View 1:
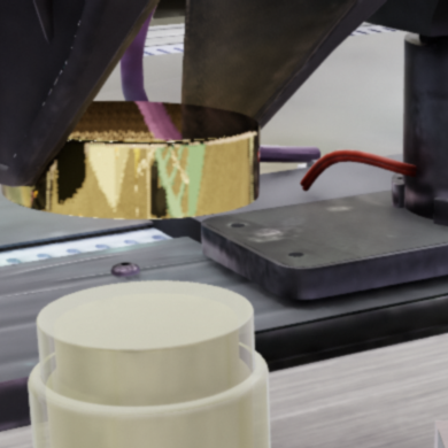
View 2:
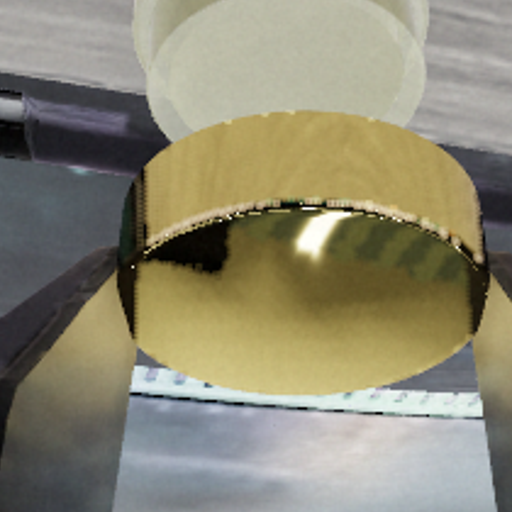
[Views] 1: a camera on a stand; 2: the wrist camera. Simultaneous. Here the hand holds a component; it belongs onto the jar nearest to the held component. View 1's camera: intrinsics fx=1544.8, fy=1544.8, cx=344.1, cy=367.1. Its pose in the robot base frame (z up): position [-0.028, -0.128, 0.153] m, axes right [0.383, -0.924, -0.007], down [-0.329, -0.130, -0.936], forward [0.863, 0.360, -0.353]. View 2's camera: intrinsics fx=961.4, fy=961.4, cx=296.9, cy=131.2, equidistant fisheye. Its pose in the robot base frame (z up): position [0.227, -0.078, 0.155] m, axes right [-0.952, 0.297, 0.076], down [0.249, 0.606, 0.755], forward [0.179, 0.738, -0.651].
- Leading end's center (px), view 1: (131, 191)
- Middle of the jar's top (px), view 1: (145, 312)
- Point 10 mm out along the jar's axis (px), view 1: (143, 269)
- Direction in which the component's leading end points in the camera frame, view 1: [-0.04, 0.95, 0.31]
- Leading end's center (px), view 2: (301, 230)
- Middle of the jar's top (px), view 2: (287, 92)
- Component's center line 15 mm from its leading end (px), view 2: (302, 314)
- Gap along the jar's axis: 27 mm
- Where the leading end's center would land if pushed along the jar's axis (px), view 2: (289, 100)
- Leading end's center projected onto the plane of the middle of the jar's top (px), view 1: (138, 310)

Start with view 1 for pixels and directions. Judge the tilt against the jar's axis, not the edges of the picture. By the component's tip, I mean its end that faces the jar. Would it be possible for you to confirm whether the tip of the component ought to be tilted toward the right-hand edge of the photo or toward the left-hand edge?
It ought to be tilted toward the right-hand edge.

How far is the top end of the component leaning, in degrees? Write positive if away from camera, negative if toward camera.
+2°

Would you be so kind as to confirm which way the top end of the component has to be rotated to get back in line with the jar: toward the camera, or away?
Toward

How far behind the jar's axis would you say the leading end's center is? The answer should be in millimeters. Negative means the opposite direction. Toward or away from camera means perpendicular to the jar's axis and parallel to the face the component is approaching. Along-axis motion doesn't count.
1

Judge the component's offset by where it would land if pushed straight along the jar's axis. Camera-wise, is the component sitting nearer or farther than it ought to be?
farther
